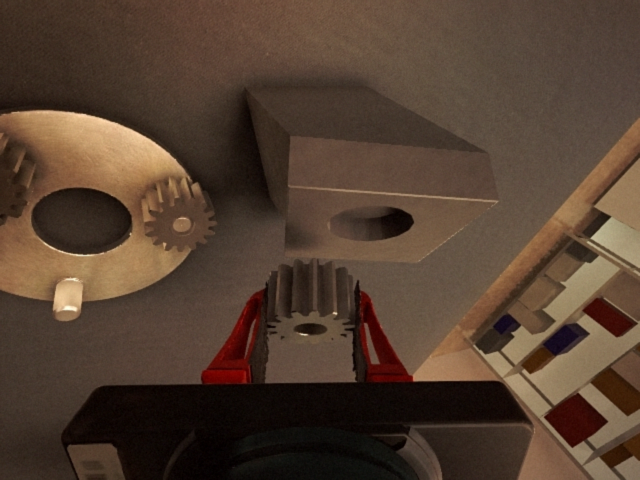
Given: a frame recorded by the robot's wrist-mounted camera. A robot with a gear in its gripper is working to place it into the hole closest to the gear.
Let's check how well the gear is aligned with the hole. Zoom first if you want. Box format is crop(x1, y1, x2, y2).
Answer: crop(190, 110, 560, 480)
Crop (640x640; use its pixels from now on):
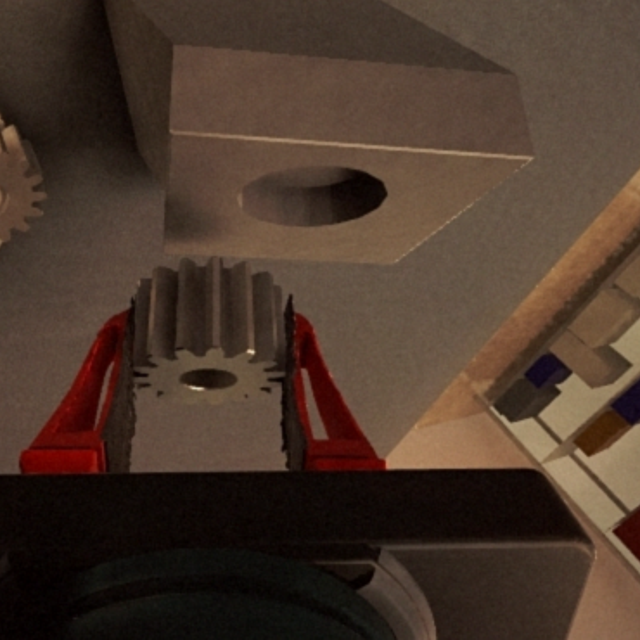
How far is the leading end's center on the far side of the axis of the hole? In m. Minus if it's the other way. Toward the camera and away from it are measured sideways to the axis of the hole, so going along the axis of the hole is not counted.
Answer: -0.0026
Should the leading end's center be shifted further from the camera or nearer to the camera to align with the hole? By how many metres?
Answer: Further, 0.0026 m
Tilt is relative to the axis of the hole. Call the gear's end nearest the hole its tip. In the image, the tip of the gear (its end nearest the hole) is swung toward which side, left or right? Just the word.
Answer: left
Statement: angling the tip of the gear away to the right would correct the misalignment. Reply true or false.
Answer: true
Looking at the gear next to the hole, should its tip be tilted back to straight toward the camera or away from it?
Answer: Its tip should be tilted back toward the camera.
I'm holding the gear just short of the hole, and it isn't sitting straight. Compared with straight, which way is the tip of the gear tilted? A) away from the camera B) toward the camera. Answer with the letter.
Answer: A
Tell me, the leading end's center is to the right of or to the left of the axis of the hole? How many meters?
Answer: Left, 0.0312 m
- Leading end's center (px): (208, 294)
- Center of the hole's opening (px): (311, 199)
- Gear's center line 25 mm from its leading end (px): (208, 378)
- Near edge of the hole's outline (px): (317, 165)
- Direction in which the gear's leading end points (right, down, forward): [-0.01, -0.81, 0.58]
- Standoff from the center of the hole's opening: 0.0309 m
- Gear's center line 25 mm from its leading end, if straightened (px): (206, 383)
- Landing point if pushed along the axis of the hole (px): (211, 198)
